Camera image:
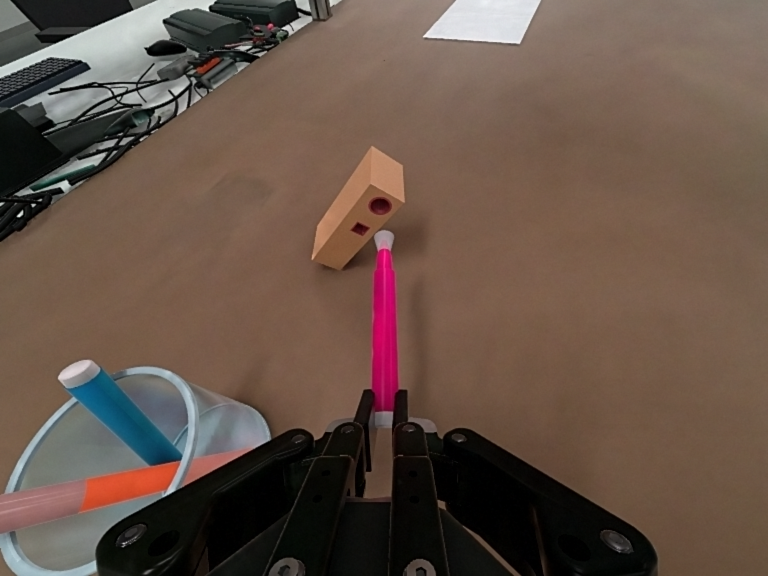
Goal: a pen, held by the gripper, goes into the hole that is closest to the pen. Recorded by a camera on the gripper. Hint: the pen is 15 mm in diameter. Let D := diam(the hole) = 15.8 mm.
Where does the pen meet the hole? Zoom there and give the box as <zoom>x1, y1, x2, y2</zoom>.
<zoom>290, 140, 450, 300</zoom>
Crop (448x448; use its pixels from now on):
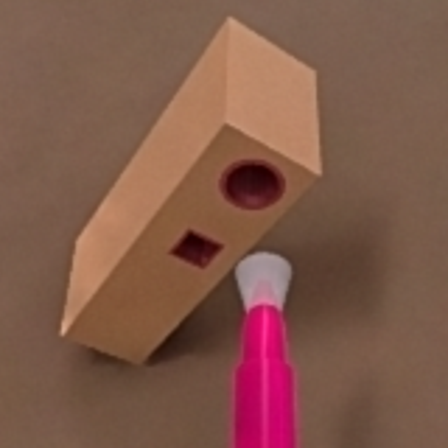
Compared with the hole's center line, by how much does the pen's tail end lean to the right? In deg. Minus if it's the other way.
0
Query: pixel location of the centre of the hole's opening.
(252, 185)
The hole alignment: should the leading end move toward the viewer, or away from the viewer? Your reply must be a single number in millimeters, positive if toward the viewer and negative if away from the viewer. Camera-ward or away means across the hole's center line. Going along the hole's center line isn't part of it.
-2
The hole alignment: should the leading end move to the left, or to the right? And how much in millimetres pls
left, 3 mm
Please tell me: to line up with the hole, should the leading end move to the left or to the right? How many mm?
left, 3 mm
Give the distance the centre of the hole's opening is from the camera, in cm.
24.0 cm
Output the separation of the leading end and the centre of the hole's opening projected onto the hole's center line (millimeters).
34 mm
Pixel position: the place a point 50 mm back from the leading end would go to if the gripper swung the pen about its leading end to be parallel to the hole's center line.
(264, 426)
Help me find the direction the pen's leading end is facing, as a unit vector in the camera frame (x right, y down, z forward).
[0.00, -0.85, 0.52]
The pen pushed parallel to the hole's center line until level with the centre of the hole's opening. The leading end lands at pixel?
(263, 181)
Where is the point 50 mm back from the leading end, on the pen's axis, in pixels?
(264, 427)
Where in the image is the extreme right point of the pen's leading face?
(289, 267)
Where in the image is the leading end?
(263, 267)
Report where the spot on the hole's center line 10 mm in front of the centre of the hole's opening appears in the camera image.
(252, 209)
